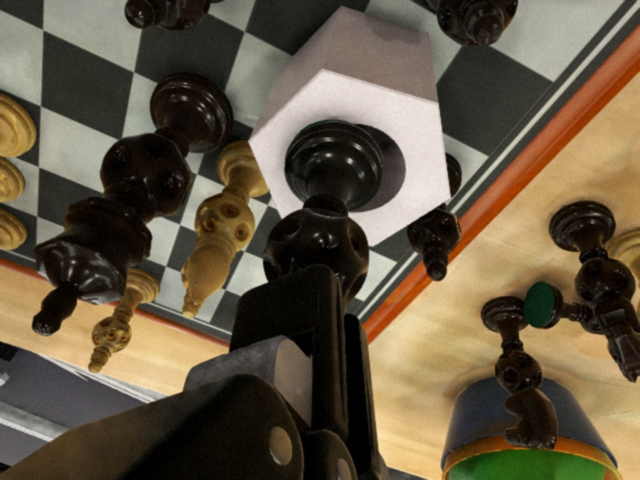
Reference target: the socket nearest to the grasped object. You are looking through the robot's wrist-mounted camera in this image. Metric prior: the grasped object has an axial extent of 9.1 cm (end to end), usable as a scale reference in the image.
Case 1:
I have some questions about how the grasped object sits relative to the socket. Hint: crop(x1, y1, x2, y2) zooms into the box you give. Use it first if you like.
crop(220, 20, 520, 320)
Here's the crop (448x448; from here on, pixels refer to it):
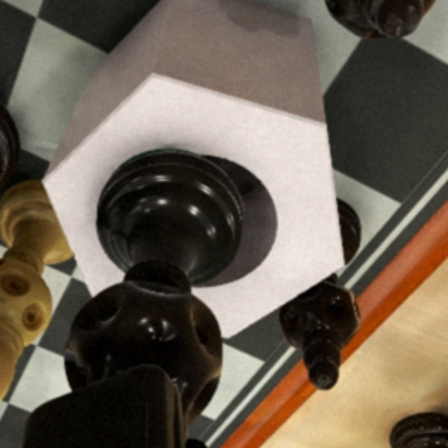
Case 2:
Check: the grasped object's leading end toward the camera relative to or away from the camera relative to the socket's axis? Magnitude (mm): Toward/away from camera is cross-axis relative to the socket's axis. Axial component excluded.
toward, 3.3 mm
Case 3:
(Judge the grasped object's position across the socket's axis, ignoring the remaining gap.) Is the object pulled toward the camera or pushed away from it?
pulled
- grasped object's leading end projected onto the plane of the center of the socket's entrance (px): x=170, y=209
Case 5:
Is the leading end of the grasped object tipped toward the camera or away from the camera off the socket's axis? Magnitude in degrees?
0 deg
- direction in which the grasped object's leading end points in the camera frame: [0.12, -0.67, 0.74]
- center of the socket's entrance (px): x=195, y=225
